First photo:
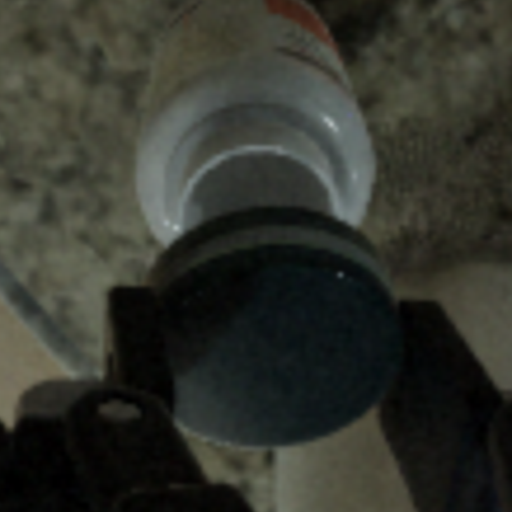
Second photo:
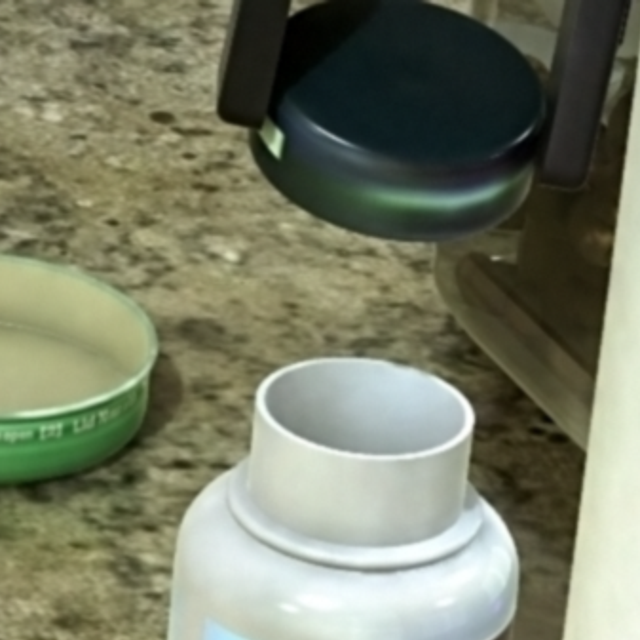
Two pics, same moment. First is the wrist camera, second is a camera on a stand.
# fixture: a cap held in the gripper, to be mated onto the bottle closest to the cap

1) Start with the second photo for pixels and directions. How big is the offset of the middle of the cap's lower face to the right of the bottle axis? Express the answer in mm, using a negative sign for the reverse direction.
-0.6
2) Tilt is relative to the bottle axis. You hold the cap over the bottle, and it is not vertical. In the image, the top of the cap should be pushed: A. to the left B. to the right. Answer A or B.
A
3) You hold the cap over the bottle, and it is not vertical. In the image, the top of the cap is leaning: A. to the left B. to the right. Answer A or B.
B
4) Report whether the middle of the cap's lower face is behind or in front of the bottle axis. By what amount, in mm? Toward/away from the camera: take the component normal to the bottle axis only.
Behind, 3.2 mm
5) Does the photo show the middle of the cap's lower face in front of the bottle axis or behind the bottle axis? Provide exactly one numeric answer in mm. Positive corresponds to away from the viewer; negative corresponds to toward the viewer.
3.2
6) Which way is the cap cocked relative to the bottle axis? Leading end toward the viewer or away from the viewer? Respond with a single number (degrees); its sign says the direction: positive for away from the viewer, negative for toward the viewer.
13
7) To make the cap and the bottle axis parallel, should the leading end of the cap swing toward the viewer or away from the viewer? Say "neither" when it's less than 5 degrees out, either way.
Toward
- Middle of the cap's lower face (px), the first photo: (266, 305)
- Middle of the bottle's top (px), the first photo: (259, 223)
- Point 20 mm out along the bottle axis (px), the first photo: (263, 271)
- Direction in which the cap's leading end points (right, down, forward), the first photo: [0.08, -0.57, 0.82]
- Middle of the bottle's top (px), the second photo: (365, 407)
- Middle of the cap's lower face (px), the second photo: (389, 153)
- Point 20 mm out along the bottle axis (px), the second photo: (379, 281)
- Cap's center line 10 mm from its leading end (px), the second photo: (401, 95)
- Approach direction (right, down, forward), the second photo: [-0.12, 0.86, 0.50]
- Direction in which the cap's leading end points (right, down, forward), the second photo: [-0.19, 0.72, 0.67]
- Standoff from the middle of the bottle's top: 38.1 mm
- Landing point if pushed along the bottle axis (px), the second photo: (362, 396)
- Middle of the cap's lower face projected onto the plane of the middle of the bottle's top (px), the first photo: (258, 207)
